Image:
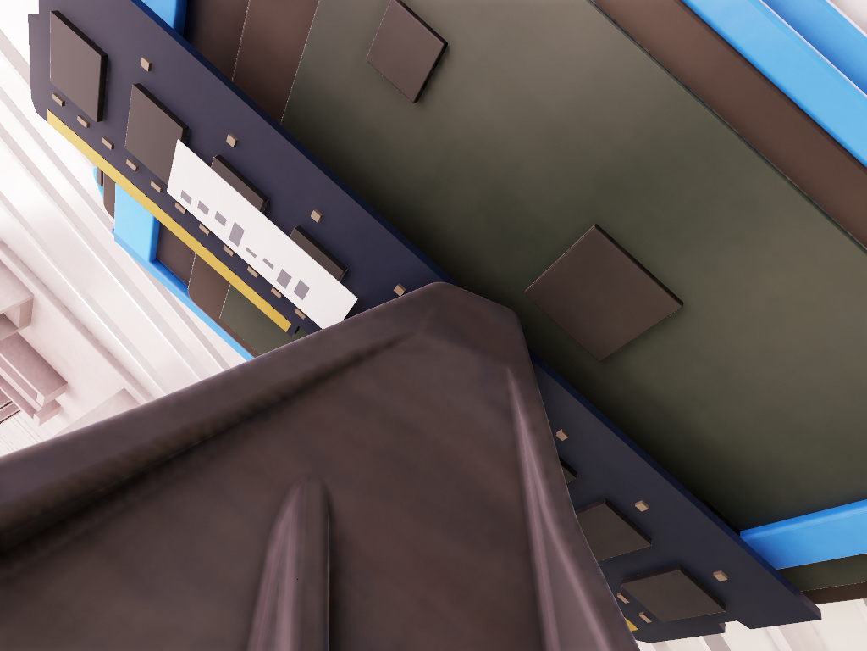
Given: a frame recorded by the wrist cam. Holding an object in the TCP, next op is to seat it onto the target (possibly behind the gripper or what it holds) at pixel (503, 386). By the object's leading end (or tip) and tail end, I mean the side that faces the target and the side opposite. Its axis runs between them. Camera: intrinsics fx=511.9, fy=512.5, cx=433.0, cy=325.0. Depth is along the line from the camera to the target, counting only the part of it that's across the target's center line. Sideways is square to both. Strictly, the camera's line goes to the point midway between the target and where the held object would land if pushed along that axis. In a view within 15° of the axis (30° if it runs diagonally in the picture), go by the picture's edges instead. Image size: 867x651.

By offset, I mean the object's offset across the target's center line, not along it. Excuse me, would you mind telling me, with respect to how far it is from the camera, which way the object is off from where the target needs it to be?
Too near the camera
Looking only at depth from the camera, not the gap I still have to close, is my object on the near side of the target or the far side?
It's on the near side.
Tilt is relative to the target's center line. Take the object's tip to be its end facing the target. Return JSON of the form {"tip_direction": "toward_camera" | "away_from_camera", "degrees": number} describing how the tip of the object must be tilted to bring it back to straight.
{"tip_direction": "toward_camera", "degrees": 2.8}
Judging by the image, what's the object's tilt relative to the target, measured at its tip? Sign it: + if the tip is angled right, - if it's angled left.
-2.1°
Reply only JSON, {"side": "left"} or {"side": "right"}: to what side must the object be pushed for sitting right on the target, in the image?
{"side": "right"}
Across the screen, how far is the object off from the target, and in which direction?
18.8 mm to the left
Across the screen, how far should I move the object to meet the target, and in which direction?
18.8 mm to the right
